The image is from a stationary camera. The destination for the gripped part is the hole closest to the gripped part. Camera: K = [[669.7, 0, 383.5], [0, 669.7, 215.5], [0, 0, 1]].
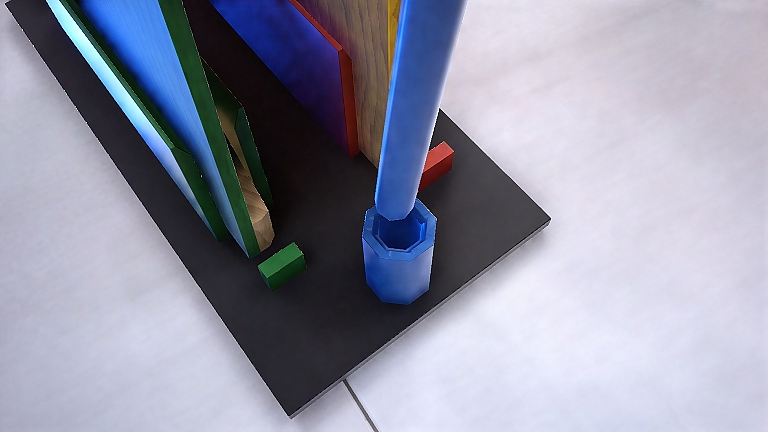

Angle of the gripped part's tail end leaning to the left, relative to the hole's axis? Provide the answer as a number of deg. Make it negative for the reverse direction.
-4.9

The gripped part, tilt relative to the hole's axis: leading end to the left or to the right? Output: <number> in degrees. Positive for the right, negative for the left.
-4.9

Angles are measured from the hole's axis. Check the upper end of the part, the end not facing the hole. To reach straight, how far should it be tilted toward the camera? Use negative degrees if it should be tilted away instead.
-3.8°

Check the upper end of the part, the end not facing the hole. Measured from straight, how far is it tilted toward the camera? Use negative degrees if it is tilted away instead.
3.8°

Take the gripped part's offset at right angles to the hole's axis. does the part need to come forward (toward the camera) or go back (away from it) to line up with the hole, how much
forward, 3 mm

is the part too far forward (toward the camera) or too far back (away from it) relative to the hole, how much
too far back, 3 mm
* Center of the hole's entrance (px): [399, 227]
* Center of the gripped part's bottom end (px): [392, 208]
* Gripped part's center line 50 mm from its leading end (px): [415, 92]
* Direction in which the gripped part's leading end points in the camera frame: [-0.07, 0.41, 0.91]
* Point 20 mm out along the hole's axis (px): [400, 186]
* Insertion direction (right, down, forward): [0.01, 0.47, 0.88]

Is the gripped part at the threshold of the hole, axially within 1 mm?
No
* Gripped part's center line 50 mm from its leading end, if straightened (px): [392, 76]
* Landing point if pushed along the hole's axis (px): [392, 215]
